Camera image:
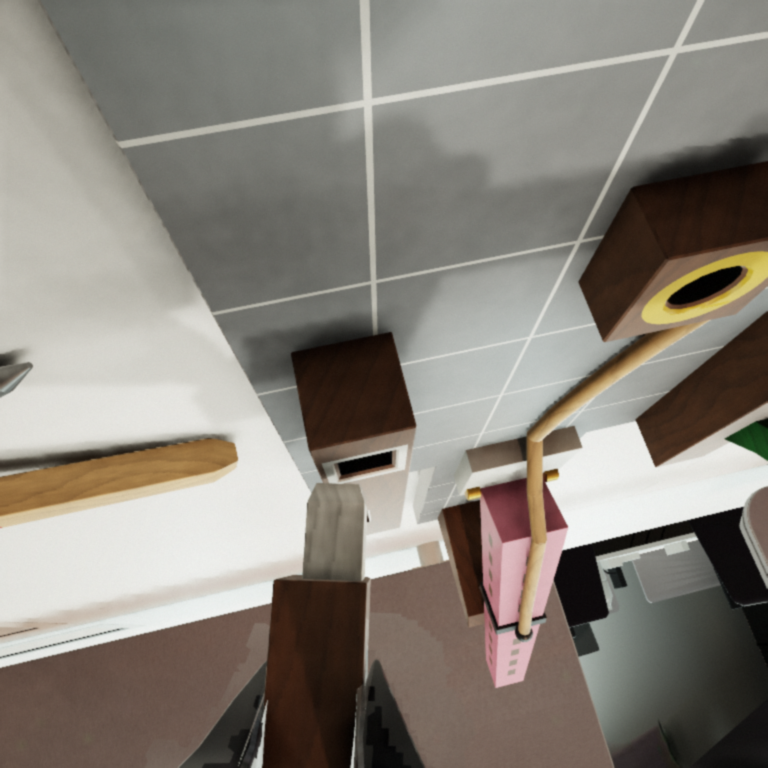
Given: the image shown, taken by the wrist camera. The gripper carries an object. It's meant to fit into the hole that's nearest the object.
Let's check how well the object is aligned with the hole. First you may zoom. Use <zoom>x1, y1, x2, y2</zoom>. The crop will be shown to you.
<zoom>140, 378, 530, 768</zoom>
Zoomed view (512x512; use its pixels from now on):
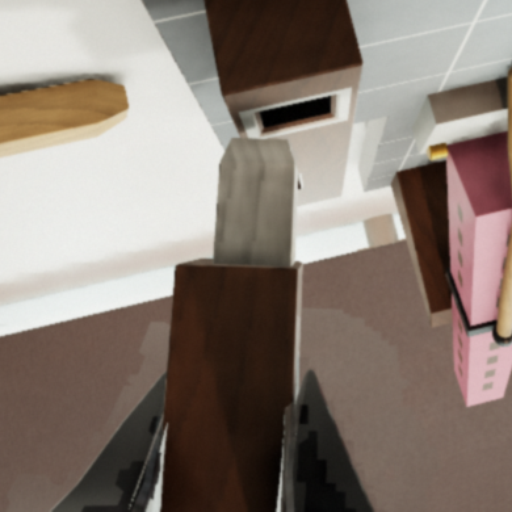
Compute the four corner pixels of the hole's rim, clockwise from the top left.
x=255, y=113, x=336, y=95, x=334, y=119, x=262, y=135
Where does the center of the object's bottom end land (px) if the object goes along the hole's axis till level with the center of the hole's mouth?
x=257, y=120
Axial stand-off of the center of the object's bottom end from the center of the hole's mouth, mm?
3.3 mm
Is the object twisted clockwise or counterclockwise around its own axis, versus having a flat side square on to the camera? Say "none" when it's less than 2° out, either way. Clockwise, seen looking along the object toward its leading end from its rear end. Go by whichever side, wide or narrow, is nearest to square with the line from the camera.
Counterclockwise
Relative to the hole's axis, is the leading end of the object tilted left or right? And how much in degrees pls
Right, 15°
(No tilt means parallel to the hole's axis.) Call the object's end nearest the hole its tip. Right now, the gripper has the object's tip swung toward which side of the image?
Right
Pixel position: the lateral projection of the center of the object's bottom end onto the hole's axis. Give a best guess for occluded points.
x=302, y=138
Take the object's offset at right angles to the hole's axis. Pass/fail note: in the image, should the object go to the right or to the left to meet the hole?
To the right
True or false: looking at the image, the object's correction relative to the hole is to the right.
True
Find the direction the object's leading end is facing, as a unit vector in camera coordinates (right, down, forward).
[0.03, -0.96, 0.28]
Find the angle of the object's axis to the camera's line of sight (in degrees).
84°
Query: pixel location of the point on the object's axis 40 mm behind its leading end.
x=245, y=464
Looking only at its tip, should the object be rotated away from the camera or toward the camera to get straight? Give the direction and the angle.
Away from the camera, 7°
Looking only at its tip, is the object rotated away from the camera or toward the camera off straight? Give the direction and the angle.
Toward the camera, 7°
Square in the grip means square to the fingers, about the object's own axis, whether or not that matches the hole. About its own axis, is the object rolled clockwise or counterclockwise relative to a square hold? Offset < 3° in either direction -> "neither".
neither
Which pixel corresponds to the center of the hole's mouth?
x=297, y=116
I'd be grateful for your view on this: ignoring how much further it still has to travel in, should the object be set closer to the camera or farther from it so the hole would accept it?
farther
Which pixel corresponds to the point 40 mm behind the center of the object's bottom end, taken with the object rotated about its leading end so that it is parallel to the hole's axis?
x=327, y=464
